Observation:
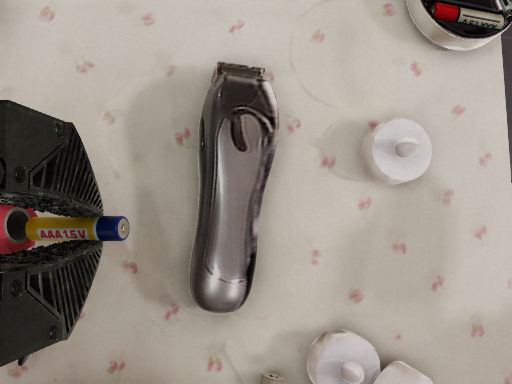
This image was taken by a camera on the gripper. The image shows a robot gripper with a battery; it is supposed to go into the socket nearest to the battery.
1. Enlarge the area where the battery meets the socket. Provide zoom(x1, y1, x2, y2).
zoom(0, 150, 150, 300)
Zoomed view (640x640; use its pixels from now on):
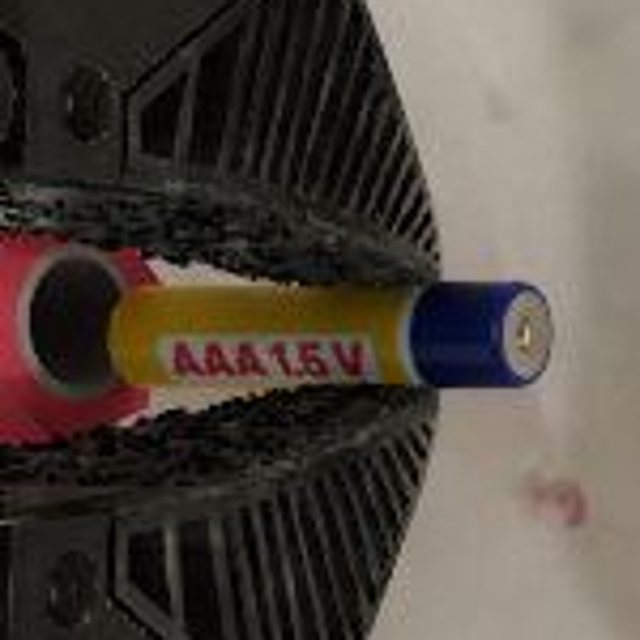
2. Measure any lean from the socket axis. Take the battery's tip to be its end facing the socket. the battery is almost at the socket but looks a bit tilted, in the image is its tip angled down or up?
its tip is angled up.
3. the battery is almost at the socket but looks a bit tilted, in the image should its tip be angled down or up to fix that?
its tip should be angled down.
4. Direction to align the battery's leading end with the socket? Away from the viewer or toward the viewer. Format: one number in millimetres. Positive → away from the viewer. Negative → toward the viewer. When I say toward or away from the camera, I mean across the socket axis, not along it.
-3.7
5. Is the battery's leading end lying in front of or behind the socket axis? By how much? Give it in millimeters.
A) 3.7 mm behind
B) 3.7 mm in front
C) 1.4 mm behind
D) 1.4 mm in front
A
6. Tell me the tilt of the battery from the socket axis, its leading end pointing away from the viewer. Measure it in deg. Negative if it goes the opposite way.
0
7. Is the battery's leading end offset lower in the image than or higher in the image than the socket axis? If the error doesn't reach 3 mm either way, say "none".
none
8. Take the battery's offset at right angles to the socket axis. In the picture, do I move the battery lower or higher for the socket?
Move it higher in the picture.
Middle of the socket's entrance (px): (79, 322)
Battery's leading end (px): (140, 336)
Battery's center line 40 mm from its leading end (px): (494, 334)
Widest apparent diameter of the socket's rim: 130 px
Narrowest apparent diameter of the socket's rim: 98 px
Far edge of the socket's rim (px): (126, 318)
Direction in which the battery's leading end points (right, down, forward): [-0.96, 0.03, 0.29]
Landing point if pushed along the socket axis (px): (108, 339)
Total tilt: 3°
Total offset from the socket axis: 4.2 mm
